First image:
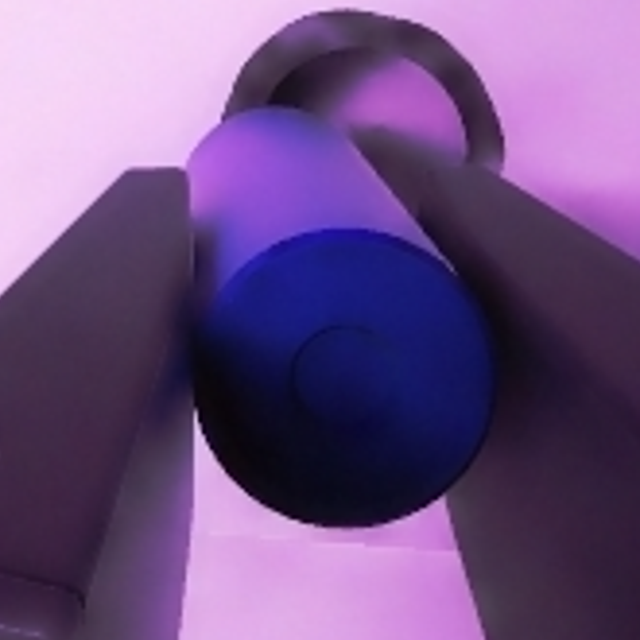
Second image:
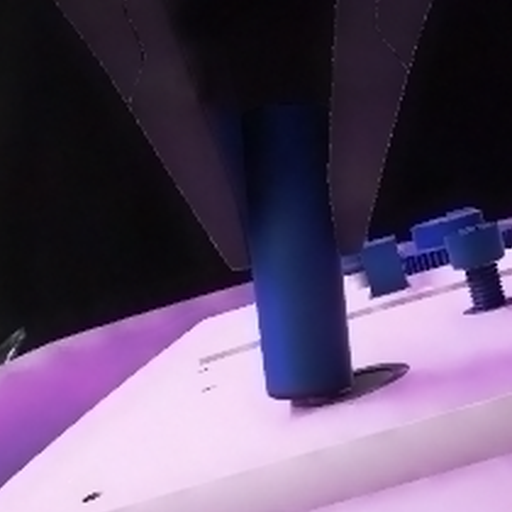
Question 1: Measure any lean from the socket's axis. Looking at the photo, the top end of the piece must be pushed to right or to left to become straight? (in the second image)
left
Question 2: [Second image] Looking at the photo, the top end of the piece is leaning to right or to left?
right
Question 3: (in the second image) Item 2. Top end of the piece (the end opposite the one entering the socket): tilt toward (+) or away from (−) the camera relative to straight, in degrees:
-2°
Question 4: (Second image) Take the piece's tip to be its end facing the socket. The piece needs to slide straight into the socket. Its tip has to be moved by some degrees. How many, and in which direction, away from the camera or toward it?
2 degrees, away from the camera.
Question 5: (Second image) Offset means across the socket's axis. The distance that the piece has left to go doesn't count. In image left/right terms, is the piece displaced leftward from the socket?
Yes
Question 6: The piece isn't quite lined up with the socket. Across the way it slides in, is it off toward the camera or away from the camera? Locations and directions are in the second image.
toward
